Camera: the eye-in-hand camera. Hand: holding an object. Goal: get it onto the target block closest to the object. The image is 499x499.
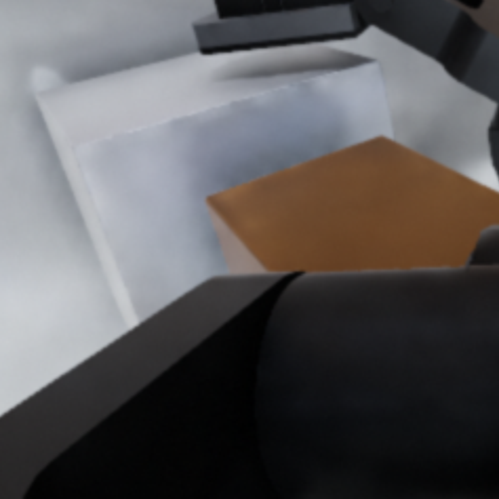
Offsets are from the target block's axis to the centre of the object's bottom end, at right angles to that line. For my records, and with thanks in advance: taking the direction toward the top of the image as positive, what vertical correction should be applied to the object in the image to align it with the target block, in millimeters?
+5.1 mm
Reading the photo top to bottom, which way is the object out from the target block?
Toward the bottom
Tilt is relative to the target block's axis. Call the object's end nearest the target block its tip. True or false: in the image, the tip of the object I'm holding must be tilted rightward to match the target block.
False
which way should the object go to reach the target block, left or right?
left
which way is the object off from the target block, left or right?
right
